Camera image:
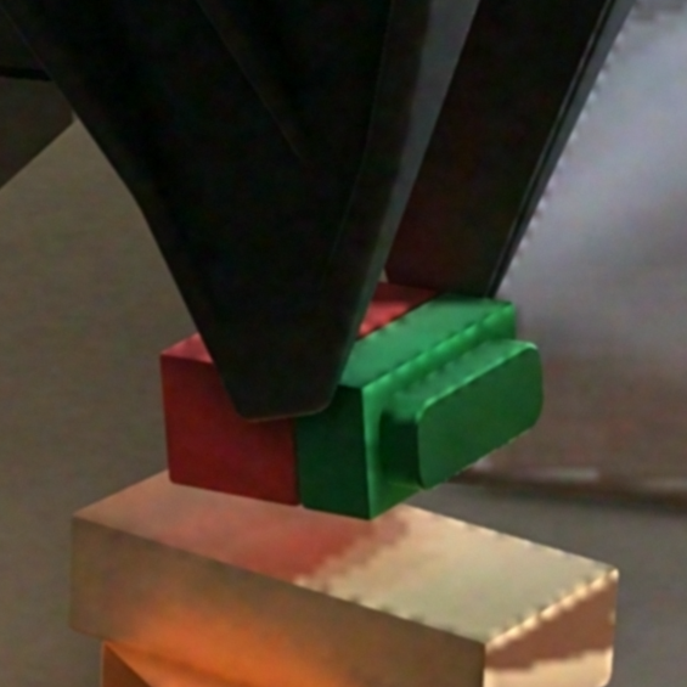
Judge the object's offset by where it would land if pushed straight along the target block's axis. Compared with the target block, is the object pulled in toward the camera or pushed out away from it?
Pulled in

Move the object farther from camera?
Yes

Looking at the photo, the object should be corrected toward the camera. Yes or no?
No

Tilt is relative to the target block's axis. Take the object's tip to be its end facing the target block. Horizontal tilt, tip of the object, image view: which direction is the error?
Right
